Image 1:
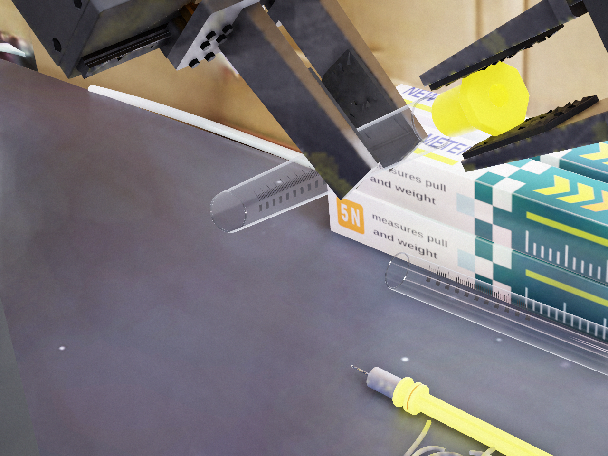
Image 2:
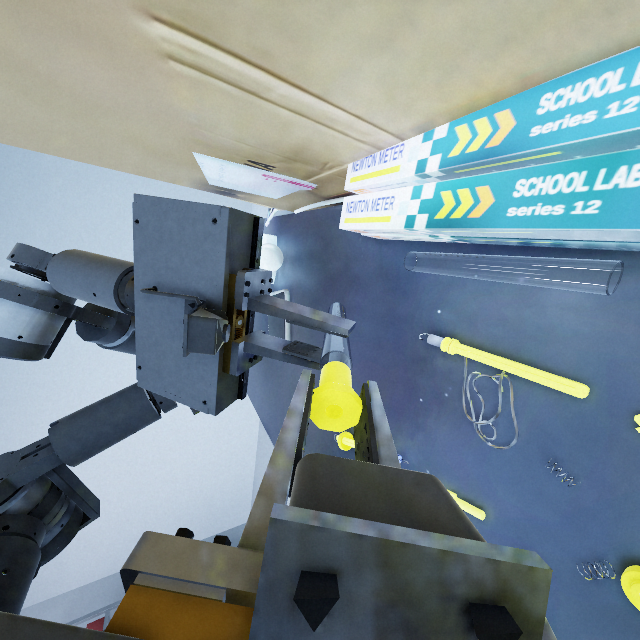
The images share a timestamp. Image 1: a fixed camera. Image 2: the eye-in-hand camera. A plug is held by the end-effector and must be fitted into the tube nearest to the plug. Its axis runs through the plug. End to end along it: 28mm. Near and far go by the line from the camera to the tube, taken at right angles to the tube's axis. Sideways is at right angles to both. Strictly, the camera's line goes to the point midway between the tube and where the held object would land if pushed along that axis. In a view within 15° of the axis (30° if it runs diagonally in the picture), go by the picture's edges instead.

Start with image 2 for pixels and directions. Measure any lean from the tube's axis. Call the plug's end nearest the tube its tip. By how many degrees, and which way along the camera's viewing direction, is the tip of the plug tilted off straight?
9° toward the camera

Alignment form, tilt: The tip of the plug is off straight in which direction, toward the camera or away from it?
The tip is off straight by 9° toward the camera.

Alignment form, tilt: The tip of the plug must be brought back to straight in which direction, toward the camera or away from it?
The tip must be brought back 9° away from the camera.
